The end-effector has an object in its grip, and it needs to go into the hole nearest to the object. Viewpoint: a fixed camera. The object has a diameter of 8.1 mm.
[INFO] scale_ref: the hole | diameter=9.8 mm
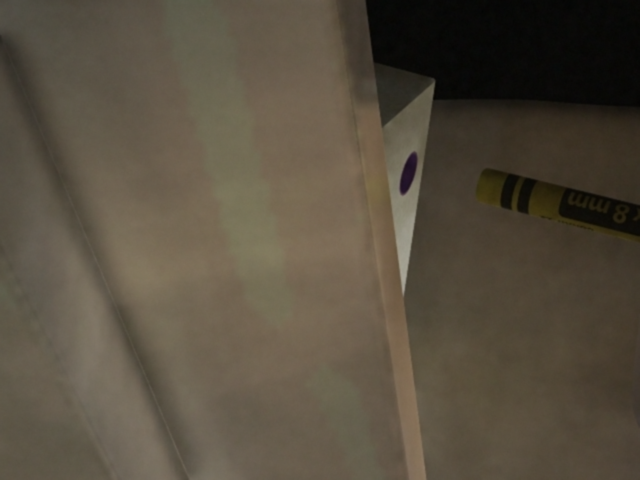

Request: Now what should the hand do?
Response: Tilt the object's back end 2° toward the bottom of the picture and 3° away from the viewer, pivoting on its leading end. Shift the object 2 mm toward the bottom of the picture and 2 mm toward the viewer. Then push it straight in.
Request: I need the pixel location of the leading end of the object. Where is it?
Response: [481, 184]
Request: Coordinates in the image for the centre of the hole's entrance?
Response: [408, 173]
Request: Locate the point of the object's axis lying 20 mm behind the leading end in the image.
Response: [565, 205]
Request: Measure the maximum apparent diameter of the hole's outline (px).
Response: 42 px
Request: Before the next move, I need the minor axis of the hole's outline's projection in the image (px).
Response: 12 px
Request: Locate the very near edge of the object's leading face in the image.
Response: [476, 183]
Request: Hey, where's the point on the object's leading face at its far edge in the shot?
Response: [486, 186]
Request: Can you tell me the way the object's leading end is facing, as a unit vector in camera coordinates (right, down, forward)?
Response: [-0.89, -0.25, 0.38]
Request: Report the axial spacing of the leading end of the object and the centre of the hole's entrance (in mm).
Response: 17 mm
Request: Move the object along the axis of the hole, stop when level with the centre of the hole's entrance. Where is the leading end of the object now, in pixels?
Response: [413, 164]
